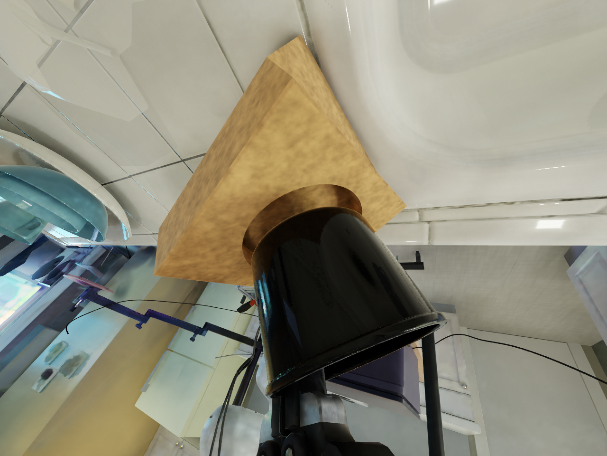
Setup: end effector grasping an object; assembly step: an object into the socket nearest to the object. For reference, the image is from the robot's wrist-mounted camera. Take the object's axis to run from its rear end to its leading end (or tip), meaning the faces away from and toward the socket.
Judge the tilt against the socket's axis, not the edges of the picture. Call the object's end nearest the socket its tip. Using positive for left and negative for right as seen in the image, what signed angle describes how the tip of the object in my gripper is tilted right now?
-3°
